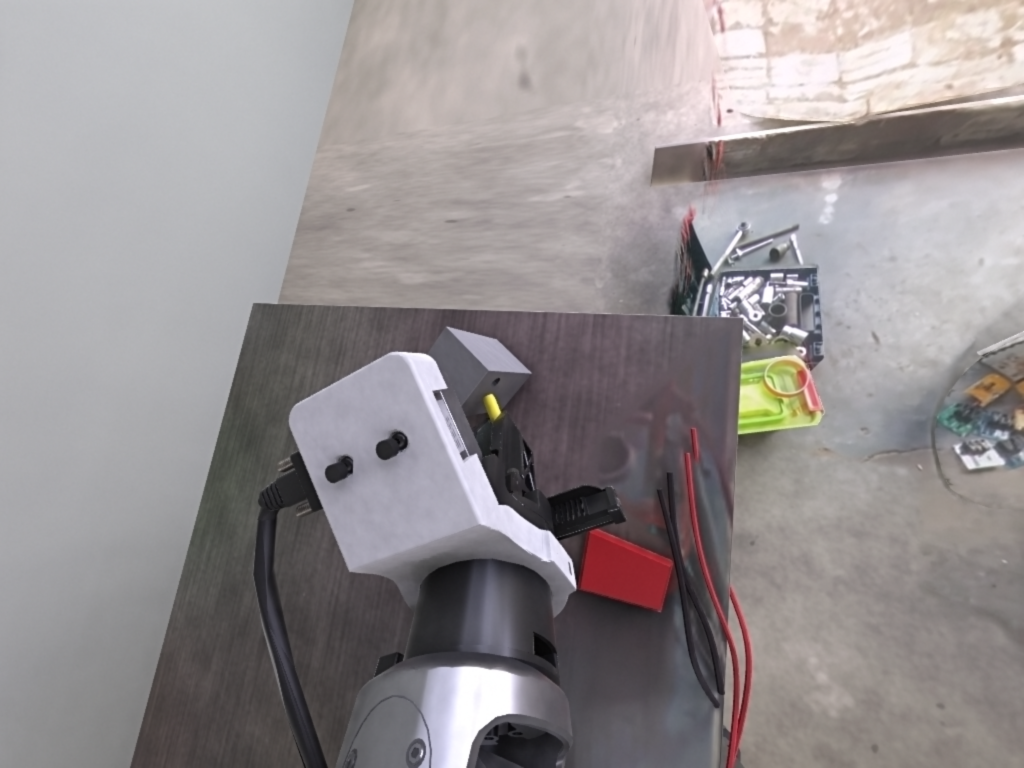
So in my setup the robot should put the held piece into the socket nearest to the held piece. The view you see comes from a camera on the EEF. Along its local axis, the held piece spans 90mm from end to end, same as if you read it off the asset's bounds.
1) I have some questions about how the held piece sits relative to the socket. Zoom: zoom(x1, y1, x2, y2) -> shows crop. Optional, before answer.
zoom(430, 330, 530, 430)
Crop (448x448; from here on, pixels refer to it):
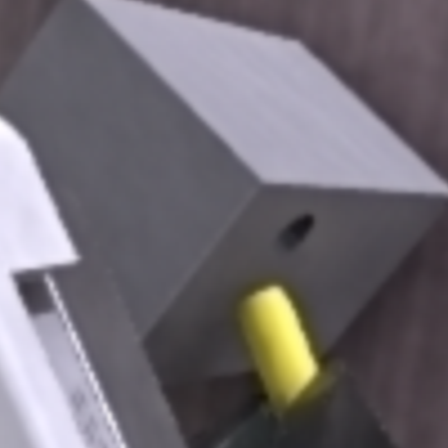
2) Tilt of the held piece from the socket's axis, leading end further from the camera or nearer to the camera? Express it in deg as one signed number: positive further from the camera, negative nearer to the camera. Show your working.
If it were straight, the held piece would be seen about 70° from end-on
It's seen about 80° from end-on
Its rear end leans 80 - 70 = 10° further from the camera, so its leading end points nearer to the camera
Answer: -10
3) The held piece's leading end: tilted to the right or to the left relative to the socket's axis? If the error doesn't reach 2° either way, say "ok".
Right
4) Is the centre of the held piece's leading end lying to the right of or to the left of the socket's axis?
Left
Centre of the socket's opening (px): (292, 236)
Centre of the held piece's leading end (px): (259, 296)
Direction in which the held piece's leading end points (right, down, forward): [-0.37, -0.91, 0.18]
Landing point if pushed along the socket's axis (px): (244, 280)
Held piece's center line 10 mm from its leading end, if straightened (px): (301, 341)
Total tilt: 23°
